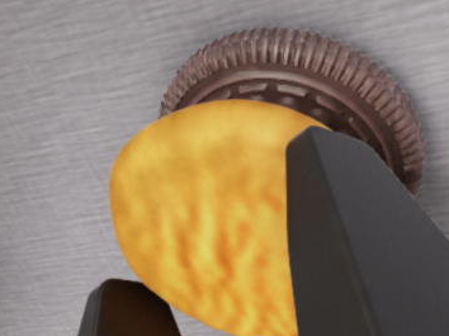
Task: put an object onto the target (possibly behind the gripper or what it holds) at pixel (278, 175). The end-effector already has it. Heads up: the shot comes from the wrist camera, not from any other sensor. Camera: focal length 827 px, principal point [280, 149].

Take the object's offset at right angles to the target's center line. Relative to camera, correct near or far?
Far
